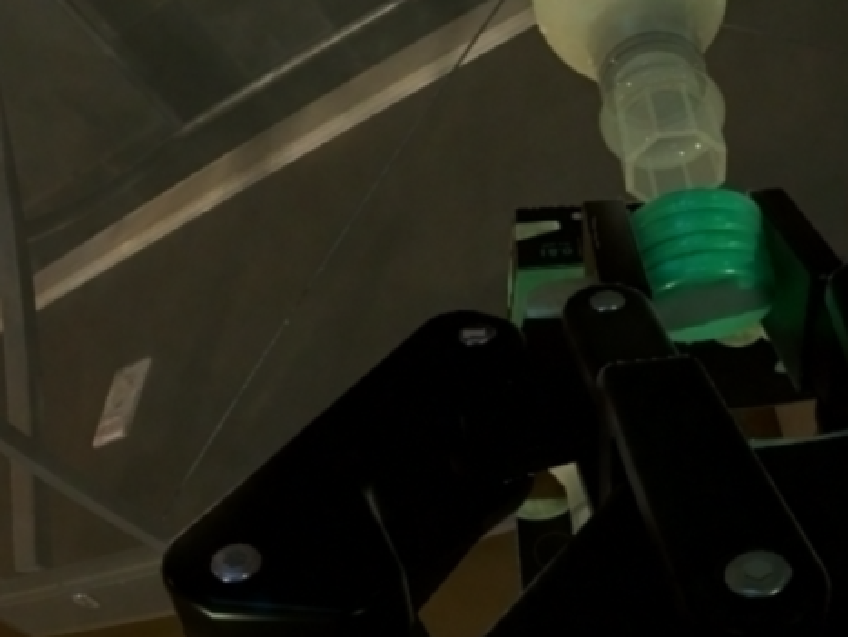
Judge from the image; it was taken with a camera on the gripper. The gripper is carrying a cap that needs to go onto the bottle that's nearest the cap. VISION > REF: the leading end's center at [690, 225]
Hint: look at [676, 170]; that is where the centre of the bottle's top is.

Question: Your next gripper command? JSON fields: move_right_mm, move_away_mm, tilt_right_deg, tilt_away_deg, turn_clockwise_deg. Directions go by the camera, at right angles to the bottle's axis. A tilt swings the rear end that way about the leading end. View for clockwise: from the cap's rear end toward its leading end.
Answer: {"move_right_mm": -0.2, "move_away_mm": -2.5, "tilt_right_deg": 3, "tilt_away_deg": -14, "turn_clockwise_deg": 0}
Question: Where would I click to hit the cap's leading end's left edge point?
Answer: [620, 239]
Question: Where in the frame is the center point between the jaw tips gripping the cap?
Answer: [684, 241]
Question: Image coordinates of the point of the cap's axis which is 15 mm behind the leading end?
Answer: [703, 299]
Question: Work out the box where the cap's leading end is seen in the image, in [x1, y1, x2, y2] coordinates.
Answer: [619, 184, 761, 261]
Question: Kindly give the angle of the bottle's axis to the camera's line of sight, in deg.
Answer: 41°
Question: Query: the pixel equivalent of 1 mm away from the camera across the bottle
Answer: 4.0
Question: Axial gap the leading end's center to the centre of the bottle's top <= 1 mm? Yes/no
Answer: no
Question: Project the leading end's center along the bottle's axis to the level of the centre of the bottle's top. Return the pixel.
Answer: [679, 180]
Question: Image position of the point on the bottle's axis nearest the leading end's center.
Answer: [687, 216]
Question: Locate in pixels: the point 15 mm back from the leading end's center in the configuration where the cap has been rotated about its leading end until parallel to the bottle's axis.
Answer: [705, 287]
